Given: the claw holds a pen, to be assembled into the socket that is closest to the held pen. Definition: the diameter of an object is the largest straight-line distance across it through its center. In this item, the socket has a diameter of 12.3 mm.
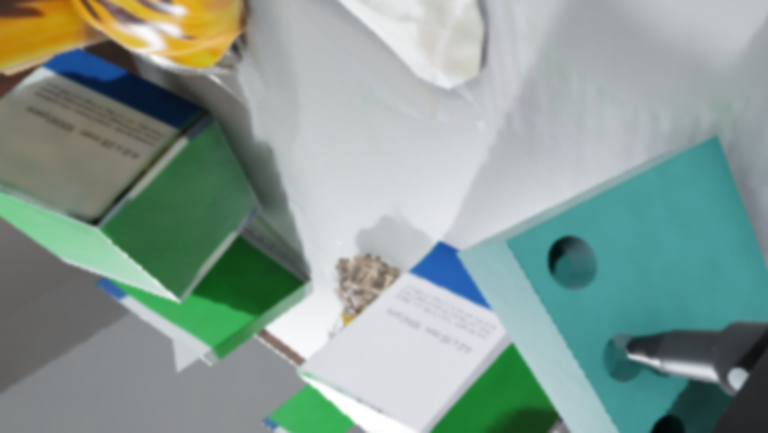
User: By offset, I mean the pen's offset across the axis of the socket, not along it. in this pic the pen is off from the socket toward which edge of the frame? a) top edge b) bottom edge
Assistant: a

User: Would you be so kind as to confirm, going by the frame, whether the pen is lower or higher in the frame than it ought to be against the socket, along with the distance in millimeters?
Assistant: Higher, 2.4 mm

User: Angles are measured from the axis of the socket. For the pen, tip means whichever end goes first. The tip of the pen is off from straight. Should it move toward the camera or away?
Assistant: away

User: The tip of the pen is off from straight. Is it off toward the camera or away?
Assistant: toward

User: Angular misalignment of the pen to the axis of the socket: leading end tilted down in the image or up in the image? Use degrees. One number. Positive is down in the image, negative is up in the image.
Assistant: -1.8

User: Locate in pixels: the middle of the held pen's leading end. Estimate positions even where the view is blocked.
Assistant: [627, 348]

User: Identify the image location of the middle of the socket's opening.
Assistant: [624, 357]

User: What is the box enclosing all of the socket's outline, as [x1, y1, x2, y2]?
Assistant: [603, 332, 644, 382]

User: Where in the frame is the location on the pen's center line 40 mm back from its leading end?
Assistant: [753, 359]

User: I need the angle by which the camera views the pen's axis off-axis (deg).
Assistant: 39.1°

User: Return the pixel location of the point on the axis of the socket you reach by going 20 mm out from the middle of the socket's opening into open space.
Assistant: [676, 360]

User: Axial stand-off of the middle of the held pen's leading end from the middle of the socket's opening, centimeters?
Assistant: 0.05 cm

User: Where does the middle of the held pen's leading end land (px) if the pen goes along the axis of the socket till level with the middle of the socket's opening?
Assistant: [626, 348]

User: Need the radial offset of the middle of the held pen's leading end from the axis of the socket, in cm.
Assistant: 0.24 cm
